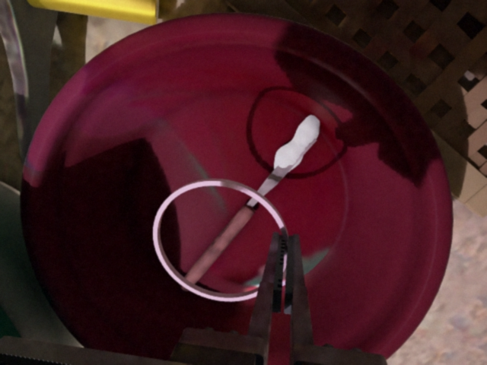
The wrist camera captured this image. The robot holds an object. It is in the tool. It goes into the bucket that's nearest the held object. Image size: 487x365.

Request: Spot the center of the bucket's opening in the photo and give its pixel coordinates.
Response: (220, 248)
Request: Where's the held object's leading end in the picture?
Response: (220, 242)
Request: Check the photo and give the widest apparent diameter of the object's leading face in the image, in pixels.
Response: 137 px
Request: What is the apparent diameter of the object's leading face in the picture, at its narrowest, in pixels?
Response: 114 px
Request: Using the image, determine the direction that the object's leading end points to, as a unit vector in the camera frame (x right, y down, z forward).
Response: [0.16, -0.36, 0.92]
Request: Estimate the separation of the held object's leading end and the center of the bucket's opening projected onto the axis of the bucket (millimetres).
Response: 28.7 mm
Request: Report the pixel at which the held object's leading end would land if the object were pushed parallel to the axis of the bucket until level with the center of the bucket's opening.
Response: (227, 223)
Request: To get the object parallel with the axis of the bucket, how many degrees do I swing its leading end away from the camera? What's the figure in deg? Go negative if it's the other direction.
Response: 5.0
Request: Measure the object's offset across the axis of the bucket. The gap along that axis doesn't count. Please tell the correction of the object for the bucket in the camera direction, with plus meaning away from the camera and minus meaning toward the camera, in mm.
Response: +20.9 mm
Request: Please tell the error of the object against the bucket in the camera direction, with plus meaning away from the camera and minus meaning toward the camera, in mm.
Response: -20.9 mm
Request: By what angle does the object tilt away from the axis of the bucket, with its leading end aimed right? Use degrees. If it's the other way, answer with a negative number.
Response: 2.3
